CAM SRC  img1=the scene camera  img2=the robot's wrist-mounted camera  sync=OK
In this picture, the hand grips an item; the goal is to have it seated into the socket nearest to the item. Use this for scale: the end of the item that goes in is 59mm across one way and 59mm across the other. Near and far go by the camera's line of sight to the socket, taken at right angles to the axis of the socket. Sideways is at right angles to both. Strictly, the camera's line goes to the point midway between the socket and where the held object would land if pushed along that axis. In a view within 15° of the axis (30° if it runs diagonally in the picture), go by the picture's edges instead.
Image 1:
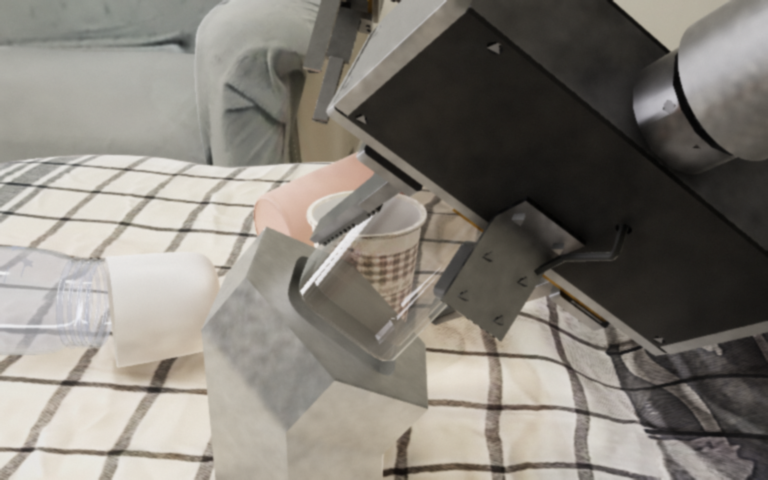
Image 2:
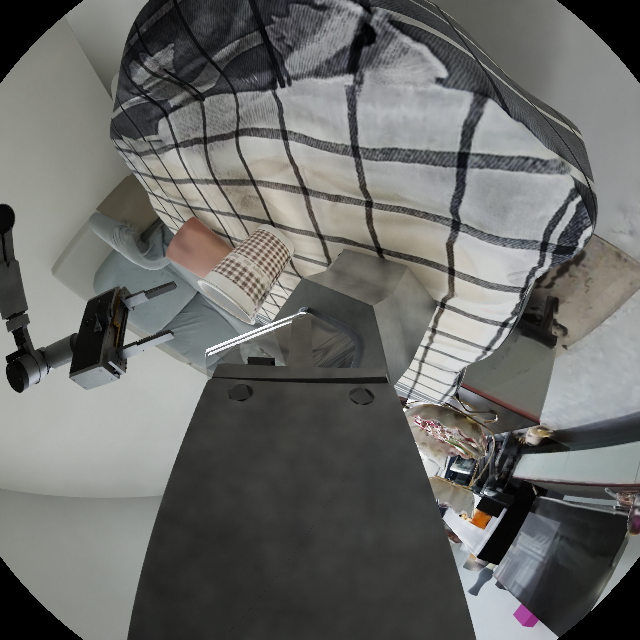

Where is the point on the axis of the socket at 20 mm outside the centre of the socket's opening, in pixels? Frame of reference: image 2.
(308, 362)

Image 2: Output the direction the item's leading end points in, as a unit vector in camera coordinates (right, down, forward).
[0.62, -0.31, 0.72]

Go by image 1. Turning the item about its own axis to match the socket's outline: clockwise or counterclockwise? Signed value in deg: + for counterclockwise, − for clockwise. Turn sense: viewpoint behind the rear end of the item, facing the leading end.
3

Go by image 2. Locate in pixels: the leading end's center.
(321, 352)

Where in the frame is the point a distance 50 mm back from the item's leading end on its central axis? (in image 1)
(414, 234)

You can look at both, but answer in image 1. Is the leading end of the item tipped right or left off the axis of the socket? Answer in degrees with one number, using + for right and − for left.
1

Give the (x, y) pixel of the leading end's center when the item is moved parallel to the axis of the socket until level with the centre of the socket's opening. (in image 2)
(323, 351)

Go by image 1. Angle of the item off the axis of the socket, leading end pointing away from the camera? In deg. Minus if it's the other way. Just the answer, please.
-1

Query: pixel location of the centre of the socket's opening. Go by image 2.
(324, 352)

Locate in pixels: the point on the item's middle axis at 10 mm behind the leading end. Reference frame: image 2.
(313, 357)

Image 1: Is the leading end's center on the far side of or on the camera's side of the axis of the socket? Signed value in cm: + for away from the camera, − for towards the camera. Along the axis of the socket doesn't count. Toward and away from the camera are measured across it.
0.08

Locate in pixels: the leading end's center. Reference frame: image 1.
(348, 309)

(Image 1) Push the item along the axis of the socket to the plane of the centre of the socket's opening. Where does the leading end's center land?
(345, 312)

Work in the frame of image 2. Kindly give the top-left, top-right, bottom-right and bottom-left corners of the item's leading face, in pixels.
(300, 306), (360, 340), (342, 396), (292, 361)

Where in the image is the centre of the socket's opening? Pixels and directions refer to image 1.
(344, 313)
